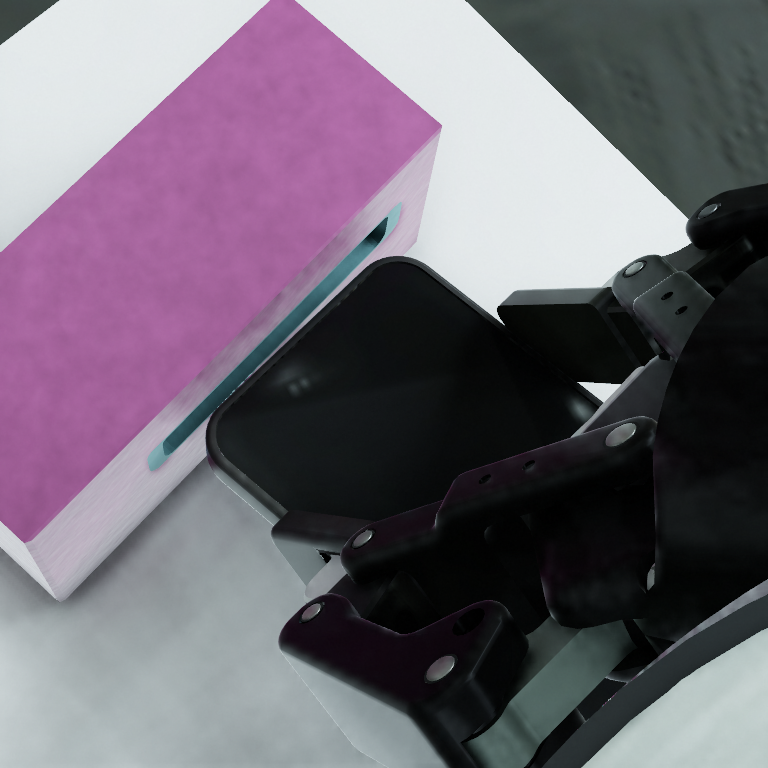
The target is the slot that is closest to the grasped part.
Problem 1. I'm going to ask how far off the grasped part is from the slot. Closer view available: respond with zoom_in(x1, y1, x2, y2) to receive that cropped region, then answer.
zoom_in(120, 100, 550, 530)
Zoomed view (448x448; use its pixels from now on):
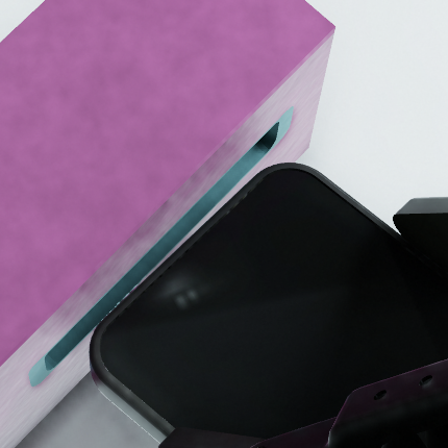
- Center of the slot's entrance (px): [164, 246]
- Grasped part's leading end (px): [180, 253]
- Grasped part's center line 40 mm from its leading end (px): [323, 370]
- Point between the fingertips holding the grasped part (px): [299, 355]
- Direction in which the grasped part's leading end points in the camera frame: [-0.75, -0.61, 0.26]
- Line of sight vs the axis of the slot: 78°
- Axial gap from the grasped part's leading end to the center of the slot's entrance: 4 mm
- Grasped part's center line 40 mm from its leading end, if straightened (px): [321, 379]
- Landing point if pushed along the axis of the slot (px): [166, 241]
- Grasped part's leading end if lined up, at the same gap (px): [177, 258]
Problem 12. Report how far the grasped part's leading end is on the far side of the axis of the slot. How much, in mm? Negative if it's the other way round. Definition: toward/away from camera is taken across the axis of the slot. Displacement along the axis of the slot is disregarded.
-1
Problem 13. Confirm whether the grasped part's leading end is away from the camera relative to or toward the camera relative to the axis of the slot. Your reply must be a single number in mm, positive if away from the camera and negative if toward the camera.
-1
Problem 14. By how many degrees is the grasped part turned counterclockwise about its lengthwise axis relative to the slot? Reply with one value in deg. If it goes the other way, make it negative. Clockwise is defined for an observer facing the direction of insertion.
-7
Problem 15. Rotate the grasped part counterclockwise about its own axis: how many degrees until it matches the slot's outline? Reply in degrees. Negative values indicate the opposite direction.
7
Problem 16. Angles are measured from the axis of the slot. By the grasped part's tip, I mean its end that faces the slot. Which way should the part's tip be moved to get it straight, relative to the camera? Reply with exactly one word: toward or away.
toward
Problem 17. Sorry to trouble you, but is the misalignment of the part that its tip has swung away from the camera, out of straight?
Yes
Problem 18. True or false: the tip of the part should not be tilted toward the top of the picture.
False
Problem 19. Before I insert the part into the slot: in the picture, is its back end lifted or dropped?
Lifted
